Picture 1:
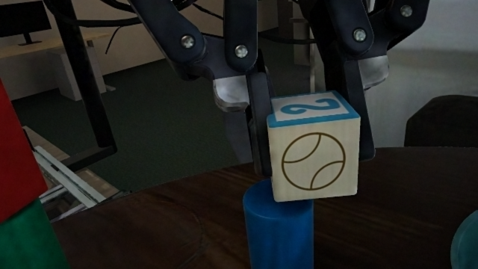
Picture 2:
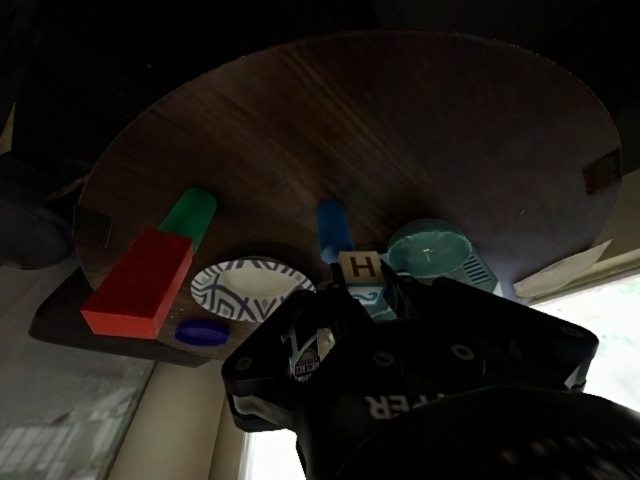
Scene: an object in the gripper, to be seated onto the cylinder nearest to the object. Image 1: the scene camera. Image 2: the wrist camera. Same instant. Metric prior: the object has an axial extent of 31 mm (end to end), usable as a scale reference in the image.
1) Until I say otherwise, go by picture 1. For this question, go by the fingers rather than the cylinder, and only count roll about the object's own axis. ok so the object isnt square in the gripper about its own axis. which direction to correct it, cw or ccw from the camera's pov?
ccw
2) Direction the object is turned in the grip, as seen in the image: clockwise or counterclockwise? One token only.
clockwise
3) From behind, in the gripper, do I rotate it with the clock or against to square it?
against
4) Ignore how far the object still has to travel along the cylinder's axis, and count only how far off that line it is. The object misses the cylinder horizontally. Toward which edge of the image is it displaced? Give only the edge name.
right
